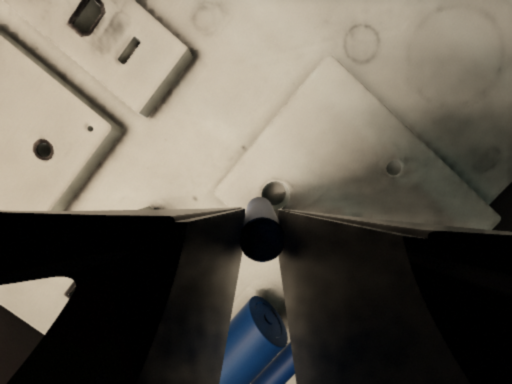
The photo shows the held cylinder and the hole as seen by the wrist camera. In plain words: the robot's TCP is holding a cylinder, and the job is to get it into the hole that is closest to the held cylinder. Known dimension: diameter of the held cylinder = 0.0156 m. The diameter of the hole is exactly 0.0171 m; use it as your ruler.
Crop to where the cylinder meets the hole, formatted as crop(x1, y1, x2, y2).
crop(230, 180, 330, 280)
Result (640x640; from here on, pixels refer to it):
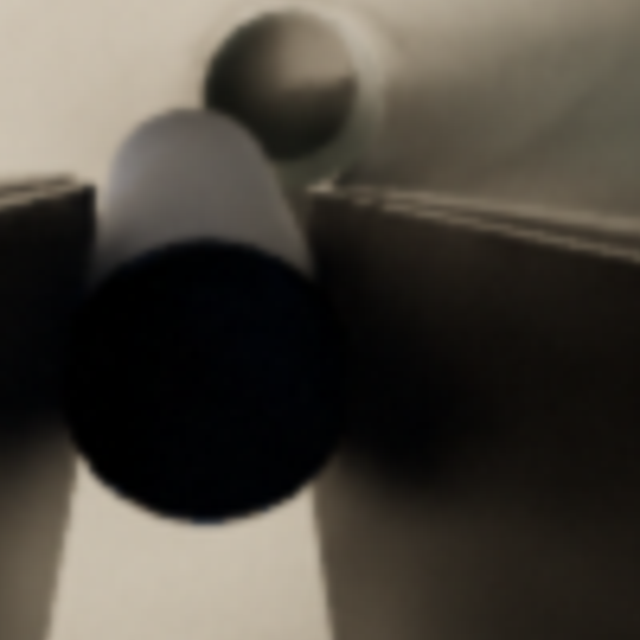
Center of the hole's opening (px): (292, 99)
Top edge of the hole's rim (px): (293, 9)
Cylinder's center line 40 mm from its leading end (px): (201, 329)
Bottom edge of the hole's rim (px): (291, 188)
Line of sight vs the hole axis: 10°
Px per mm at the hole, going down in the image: 10.3
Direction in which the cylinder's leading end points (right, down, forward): [0.00, -0.11, 0.99]
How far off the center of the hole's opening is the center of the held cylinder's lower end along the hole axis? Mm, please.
Unclear from nearly end-on: roughly 0 to 10 mm. A look from the side would help.
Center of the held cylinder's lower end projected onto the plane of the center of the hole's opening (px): (188, 185)
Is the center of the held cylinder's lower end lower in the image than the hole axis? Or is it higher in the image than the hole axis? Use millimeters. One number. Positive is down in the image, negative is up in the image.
8.4
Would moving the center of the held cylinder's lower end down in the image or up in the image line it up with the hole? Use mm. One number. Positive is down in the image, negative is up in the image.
-8.4
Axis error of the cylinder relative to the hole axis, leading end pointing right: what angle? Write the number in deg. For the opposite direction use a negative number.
1
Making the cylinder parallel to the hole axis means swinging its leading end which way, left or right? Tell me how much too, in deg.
Left, 1°
